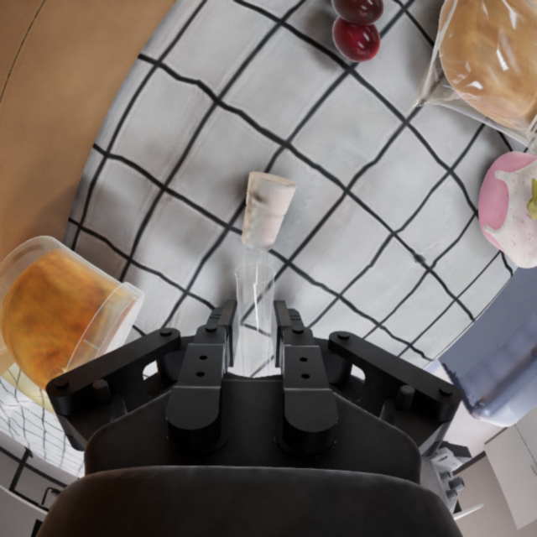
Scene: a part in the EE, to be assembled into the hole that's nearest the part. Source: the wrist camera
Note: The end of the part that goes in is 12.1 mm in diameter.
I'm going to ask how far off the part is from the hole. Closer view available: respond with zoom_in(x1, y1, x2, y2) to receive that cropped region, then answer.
zoom_in(180, 210, 290, 320)
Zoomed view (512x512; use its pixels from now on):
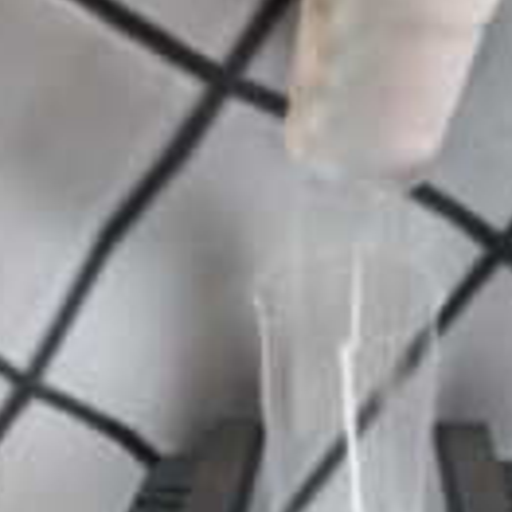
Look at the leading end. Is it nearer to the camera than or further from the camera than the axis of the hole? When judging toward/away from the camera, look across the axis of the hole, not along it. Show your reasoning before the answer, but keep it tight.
Leading end at (349, 182), hole at (355, 159)
Gap along the axis ≈ 3.7 mm
Pushed straight in, it lands at (358, 149)
Its miss has a component of 10.2 px further from the camera
Scale that way ≈ 3.63 px/mm
Offset = 10.2 / 3.63 = 2.8 mm
So: Further
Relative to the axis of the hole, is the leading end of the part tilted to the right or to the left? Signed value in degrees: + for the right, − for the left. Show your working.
Leading end at (349, 182)
30 mm back along its center line: (349, 425)
If it were straight, that would be at (292, 418)
The difference has a component of 57.3 px to the right
At about 8.75 px/mm, that's 57.3 / 8.75 = 6.5 mm
Its rear end leans asin(6.5 / 30) = 13° that way, so its leading end points to the left
So: -13
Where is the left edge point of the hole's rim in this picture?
(290, 143)
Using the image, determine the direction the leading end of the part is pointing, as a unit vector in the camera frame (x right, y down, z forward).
[0.02, -0.89, -0.45]
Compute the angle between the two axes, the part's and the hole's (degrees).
13 degrees
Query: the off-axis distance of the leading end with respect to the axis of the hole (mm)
2.8 mm
